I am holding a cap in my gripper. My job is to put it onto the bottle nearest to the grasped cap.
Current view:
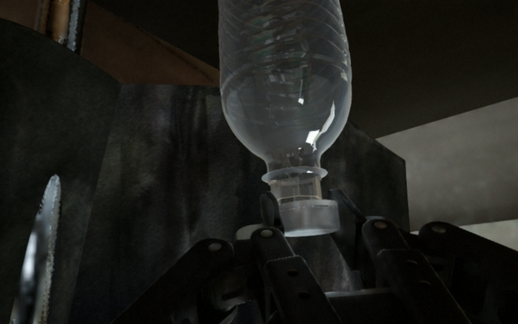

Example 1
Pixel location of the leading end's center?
(305, 205)

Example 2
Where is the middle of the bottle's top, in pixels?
(297, 200)

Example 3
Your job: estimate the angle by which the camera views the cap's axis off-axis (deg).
80°

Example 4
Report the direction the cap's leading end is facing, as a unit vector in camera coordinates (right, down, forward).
[-0.07, -0.95, 0.31]

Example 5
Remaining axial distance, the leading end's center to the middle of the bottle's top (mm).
3.2 mm

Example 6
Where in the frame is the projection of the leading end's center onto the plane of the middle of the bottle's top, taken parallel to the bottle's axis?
(304, 198)

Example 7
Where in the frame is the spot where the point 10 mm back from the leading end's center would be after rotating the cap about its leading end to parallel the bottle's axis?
(307, 228)

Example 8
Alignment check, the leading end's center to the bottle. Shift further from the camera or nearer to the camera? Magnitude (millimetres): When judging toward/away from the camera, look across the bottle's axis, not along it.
Can't tell exactly from this view: somewhere between 4.0 mm nearer and 7.0 mm further. I'd look again from closer, or from another side.
